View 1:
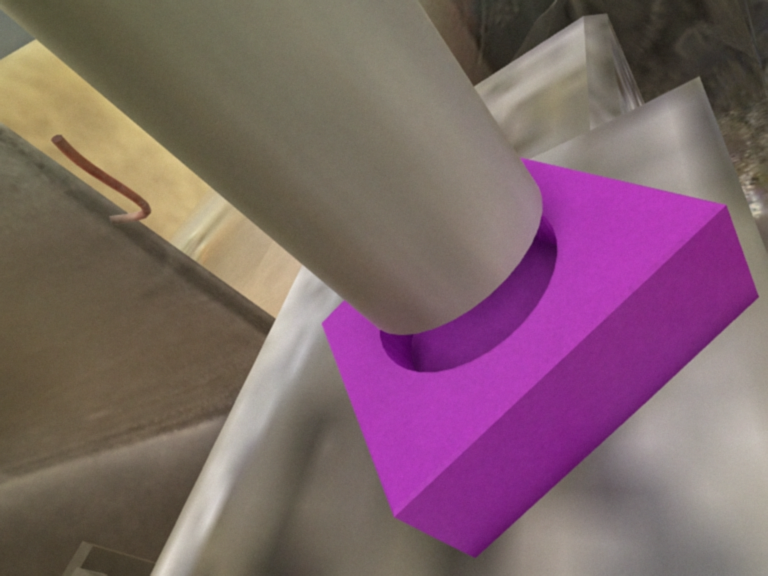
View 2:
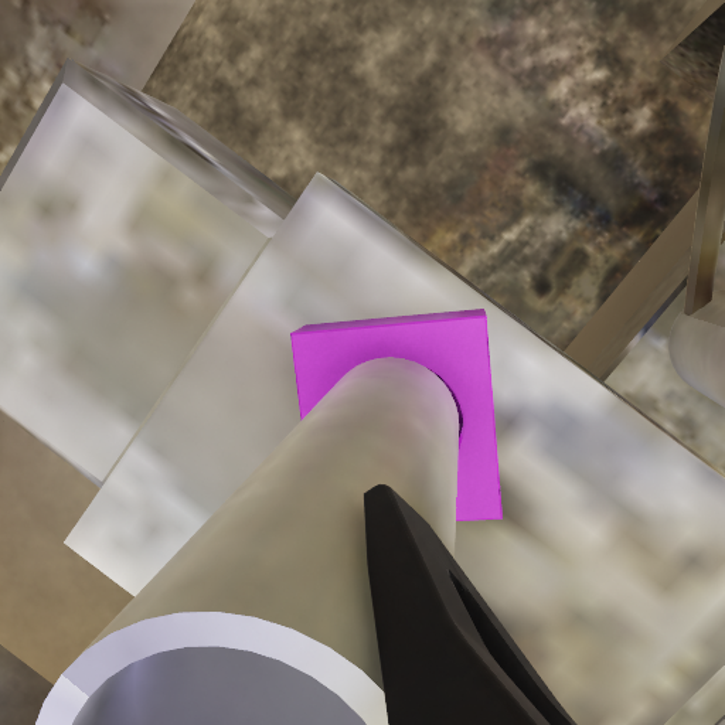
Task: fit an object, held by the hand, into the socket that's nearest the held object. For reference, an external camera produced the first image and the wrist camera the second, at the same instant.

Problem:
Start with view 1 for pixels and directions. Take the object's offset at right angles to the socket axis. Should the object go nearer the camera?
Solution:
Yes
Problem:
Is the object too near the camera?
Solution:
No
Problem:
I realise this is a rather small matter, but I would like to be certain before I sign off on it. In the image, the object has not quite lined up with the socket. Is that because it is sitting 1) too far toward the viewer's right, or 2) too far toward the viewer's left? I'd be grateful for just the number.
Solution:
1
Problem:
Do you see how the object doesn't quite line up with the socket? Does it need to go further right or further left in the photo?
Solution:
It needs to go further left.
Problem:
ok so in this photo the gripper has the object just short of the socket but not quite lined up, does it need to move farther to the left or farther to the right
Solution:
farther to the left
